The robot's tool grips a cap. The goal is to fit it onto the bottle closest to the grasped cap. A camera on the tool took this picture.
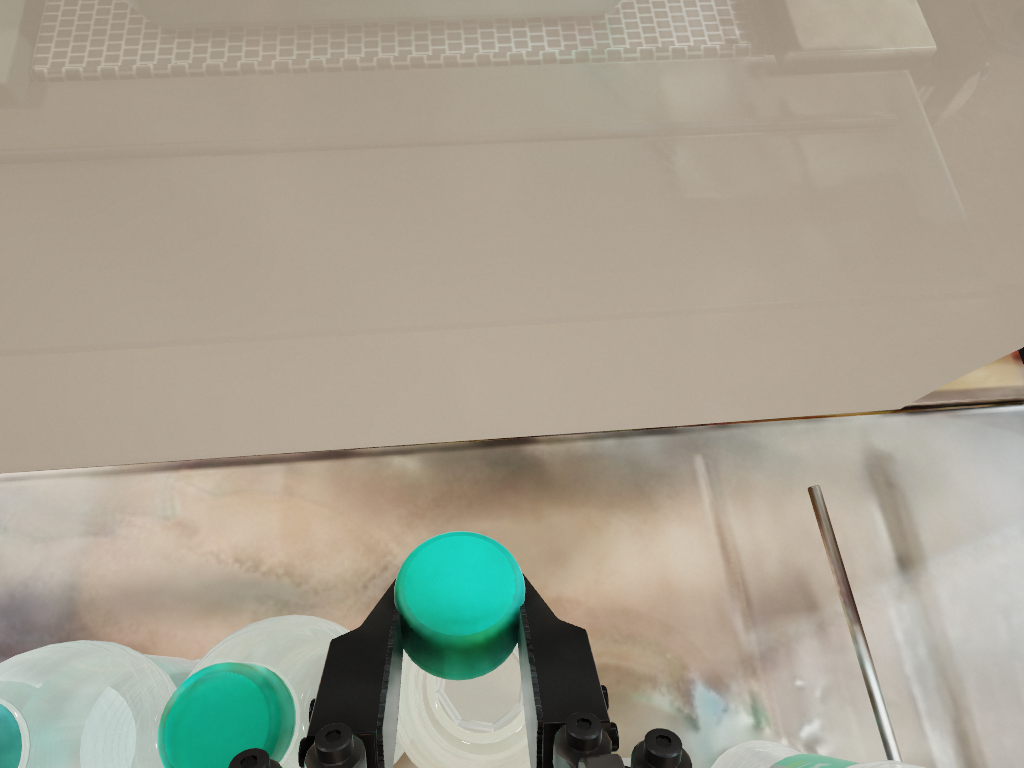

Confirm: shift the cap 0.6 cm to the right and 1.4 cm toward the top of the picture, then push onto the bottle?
No. That move goes the wrong way. Tilt the cap's back end 22° toward the bottom of the picture, pivoting on its leading end. Shift the cap 0.6 cm to the right and 1.4 cm toward the bottom of the picture. Then guide it straight on.
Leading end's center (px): [460, 619]
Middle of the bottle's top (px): [483, 679]
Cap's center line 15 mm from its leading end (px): [460, 589]
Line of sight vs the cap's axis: 27°
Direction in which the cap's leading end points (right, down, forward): [-0.05, 0.71, 0.71]
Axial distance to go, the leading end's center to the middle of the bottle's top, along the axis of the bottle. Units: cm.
Hard to tell when looking along the axis: probably 0.8 to 2.9 cm. A look from the side would settle it.
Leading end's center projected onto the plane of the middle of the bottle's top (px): [461, 625]
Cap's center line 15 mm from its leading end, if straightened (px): [458, 613]
